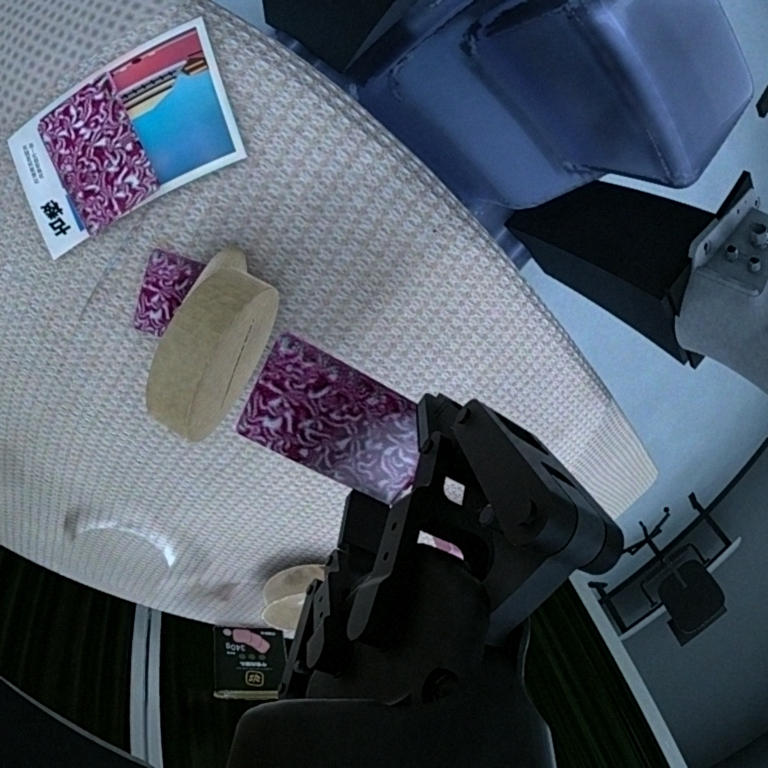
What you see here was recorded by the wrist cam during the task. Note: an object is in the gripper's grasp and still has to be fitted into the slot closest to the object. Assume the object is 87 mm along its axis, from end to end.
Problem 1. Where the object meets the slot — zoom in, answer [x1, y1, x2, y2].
[150, 200, 500, 550]
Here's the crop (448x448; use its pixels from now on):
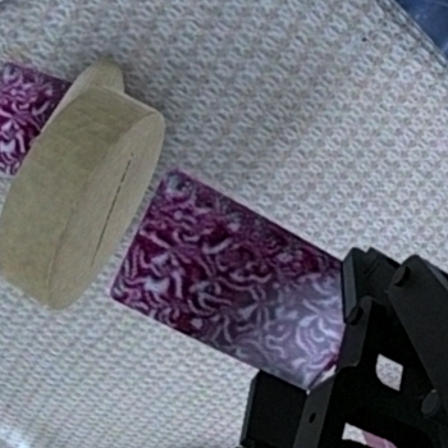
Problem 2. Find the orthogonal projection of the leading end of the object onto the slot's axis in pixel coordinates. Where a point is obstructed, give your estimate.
[151, 237]
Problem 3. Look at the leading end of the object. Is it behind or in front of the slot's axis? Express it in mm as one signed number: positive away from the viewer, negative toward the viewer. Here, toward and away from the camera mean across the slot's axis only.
-34.0
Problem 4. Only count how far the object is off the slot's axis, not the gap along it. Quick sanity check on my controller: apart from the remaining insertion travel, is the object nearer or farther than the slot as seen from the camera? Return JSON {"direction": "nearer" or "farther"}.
{"direction": "nearer"}
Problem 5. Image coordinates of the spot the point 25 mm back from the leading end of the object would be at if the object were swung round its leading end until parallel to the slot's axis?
[199, 270]
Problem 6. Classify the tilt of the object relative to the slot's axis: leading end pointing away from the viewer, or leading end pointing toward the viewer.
toward
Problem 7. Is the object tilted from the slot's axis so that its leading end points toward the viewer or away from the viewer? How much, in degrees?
6.3 degrees toward
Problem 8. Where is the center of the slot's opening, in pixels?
[109, 213]
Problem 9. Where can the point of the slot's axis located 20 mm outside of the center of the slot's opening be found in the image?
[151, 236]
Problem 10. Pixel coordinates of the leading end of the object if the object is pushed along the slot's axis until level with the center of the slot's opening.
[85, 207]
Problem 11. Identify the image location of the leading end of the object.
[134, 235]
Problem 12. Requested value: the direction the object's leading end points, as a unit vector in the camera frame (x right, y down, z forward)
[-0.85, -0.47, -0.22]
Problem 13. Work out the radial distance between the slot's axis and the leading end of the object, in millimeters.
34.1
